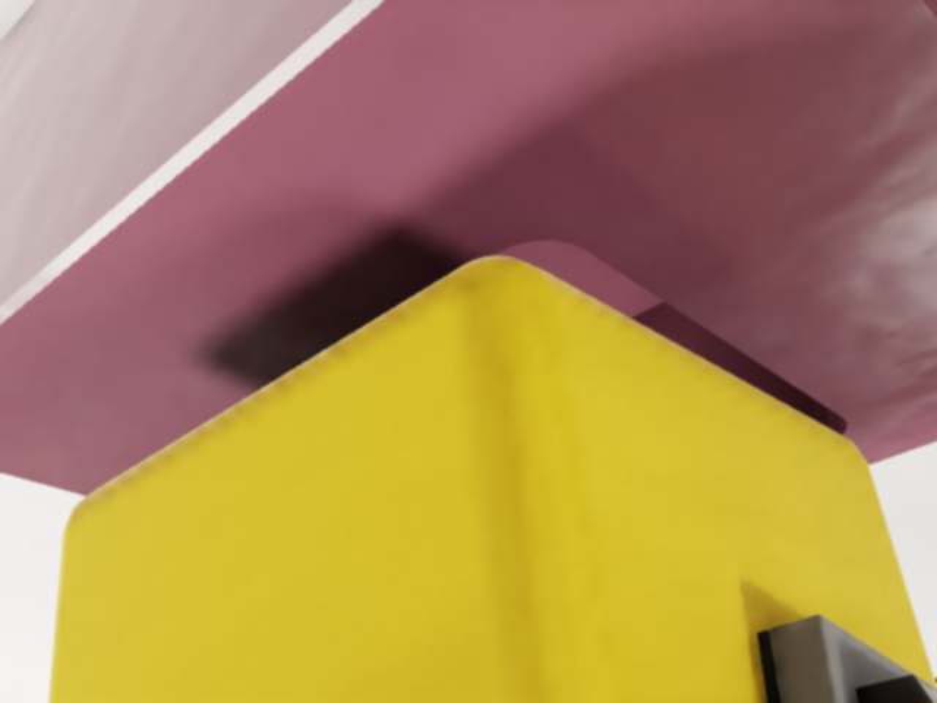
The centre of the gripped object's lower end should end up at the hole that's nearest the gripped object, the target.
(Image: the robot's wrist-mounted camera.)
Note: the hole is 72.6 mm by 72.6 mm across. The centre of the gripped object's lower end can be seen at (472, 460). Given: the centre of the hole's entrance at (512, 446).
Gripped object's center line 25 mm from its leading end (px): (496, 673)
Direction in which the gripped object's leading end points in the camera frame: [-0.10, -0.87, 0.49]
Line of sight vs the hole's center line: 64°
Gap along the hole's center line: 12 mm
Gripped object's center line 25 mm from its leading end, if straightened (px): (487, 672)
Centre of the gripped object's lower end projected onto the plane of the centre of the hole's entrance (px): (465, 371)

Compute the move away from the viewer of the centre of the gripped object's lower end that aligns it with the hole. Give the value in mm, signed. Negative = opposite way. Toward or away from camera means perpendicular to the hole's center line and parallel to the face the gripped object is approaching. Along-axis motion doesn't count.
22

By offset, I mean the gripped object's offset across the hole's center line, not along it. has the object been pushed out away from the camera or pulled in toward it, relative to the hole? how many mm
pulled in toward the camera, 22 mm

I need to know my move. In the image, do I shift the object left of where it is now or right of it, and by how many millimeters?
Right of it, 5 mm

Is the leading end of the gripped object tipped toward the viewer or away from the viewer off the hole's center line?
Toward

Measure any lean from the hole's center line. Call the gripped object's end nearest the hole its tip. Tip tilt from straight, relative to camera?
2° toward the camera.
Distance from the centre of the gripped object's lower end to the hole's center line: 23 mm
